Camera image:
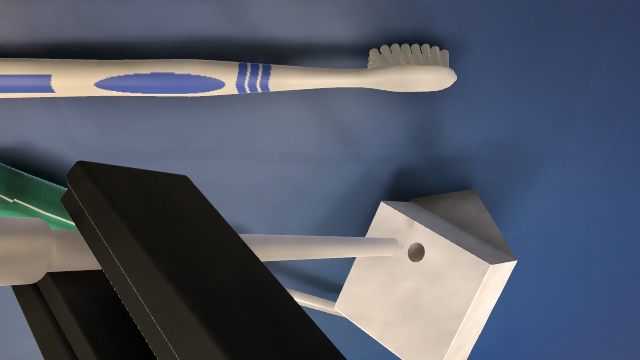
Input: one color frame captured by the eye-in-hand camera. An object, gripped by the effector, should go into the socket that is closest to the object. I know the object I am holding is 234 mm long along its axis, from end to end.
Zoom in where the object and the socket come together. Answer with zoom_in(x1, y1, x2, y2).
zoom_in(340, 190, 440, 290)
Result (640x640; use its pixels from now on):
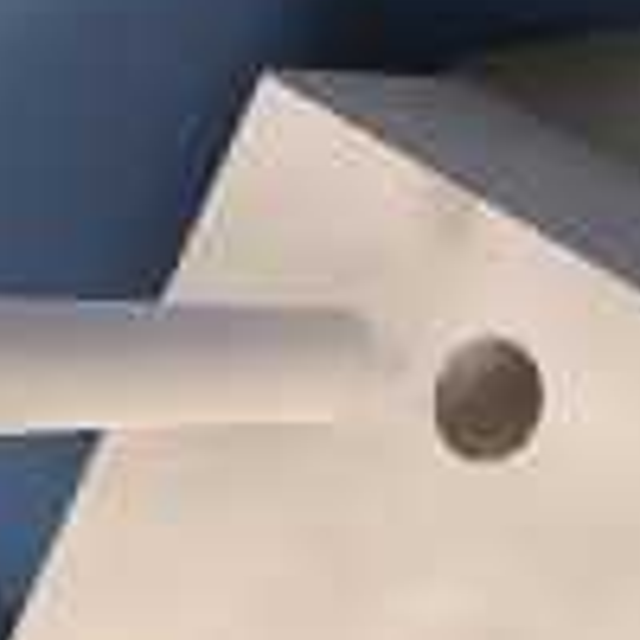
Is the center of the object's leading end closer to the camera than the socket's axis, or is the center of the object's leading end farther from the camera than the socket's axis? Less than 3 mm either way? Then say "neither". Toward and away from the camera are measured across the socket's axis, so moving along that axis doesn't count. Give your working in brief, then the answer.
Leading end at (396, 362), socket at (487, 399)
Gap along the axis ≈ 6.8 mm
Pushed straight in, it lands at (453, 357)
Its miss has a component of 29.5 px farther from the camera
Scale that way ≈ 15.96 px/mm
Offset = 29.5 / 15.96 = 1.8 mm
Answer: neither
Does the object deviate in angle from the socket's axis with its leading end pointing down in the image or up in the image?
Down
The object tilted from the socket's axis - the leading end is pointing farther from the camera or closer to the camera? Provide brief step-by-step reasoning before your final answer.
Leading end at (396, 362)
30 mm back along its center line: (164, 361)
If it were straight, that would be at (106, 385)
The difference has a component of 58.5 px closer to the camera
At about 17.57 px/mm, that's 58.5 / 17.57 = 3.3 mm
Its tail end leans asin(3.3 / 30) = 6° that way, so its leading end points farther from the camera
Answer: Farther
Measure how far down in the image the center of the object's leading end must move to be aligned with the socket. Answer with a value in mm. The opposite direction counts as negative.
+2.5
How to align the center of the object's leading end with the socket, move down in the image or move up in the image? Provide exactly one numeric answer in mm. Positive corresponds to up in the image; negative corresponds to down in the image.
-2.5
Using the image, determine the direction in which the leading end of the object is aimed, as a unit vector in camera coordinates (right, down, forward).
[0.50, 0.10, 0.86]
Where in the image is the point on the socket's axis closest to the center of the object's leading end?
(431, 405)
